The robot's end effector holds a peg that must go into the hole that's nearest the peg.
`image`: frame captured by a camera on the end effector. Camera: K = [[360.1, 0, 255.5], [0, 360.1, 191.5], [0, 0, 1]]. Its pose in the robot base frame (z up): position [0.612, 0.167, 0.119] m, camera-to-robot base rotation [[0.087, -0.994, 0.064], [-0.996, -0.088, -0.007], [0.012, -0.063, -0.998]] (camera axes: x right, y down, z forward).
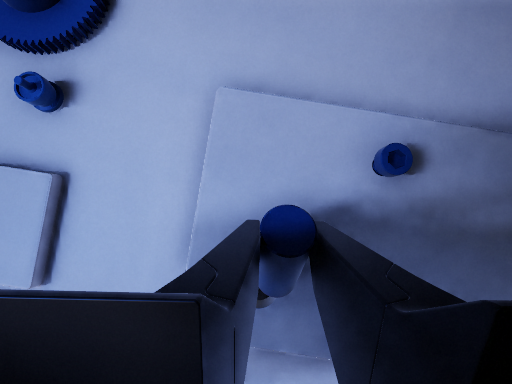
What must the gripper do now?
Swing the peg's rear end 25° toward the bottom of the picture, pivoting on its leading end. Move the peg 6.8 mm to the left and 5.1 mm toward the bottom of the picture. Then guide it straight in.

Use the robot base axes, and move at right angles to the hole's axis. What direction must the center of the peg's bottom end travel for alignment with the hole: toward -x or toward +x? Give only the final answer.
-x

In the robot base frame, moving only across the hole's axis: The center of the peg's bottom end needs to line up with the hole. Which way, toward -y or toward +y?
+y

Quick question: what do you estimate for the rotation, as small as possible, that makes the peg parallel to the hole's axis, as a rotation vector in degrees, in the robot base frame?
[2, -25, 0]

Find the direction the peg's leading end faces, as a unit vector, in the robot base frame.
[-0.42, -0.03, -0.91]
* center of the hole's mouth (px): (258, 287)
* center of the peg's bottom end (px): (276, 277)
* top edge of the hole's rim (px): (258, 266)
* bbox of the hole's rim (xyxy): [238, 266, 278, 308]
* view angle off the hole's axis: 11°
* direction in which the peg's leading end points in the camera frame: [-0.02, 0.48, 0.88]
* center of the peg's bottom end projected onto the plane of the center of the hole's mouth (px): (275, 274)
